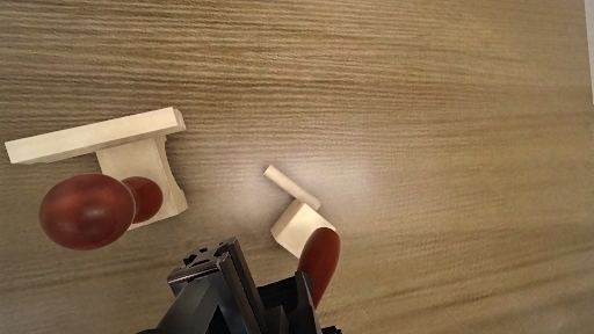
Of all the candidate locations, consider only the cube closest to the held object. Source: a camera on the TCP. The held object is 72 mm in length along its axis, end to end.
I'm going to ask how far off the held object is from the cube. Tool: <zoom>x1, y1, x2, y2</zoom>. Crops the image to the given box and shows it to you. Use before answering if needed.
<zoom>240, 140, 390, 290</zoom>
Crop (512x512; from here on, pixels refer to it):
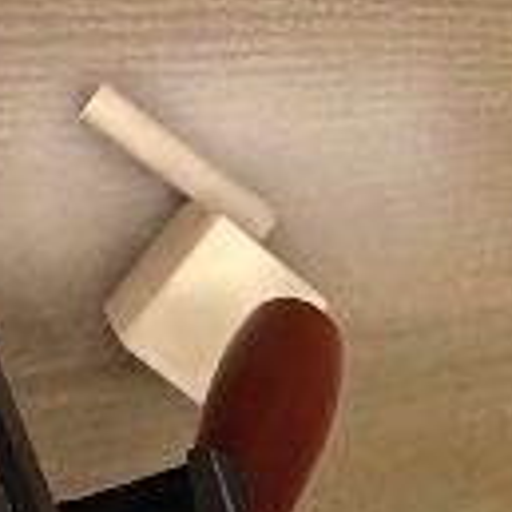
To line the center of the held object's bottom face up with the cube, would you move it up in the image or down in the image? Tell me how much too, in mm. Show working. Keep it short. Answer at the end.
Leading end at [292, 341], cube at [229, 323]
Gap along the axis ≈ 19.4 mm
Pushed straight on, it lands at [257, 314]
Its miss has a component of 7.2 px up in the image
Scale that way ≈ 5.33 px/mm
Offset = 7.2 / 5.33 = 1.4 mm
Answer: down, 1.4 mm
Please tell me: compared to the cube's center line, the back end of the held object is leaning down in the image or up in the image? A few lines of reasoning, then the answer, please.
Leading end at [292, 341]
20 mm back along its center line: [266, 416]
If it were straight, that would be at [340, 377]
The difference has a component of 41.4 px down in the image
At about 6.99 px/mm, that's 41.4 / 6.99 = 5.9 mm
Its back end leans asin(5.9 / 20) = 17° that way, so its leading end points up in the image
Answer: down
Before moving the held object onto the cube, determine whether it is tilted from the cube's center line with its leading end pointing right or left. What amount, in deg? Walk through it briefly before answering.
Leading end at [292, 341]
20 mm back along its center line: [266, 416]
If it were straight, that would be at [340, 377]
The difference has a component of 65.5 px left
At about 6.55 px/mm, that's 65.5 / 6.55 = 10.0 mm
Its back end leans asin(10.0 / 20) = 30° that way, so its leading end points right
Answer: right, 30°
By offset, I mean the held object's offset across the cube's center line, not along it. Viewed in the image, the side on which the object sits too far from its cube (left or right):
Right
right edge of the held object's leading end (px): [344, 354]
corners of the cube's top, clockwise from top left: [222, 212], [332, 304], [237, 434], [120, 342]
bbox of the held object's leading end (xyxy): [241, 294, 345, 387]
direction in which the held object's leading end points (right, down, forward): [0.30, -0.27, 0.92]
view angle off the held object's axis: 34°
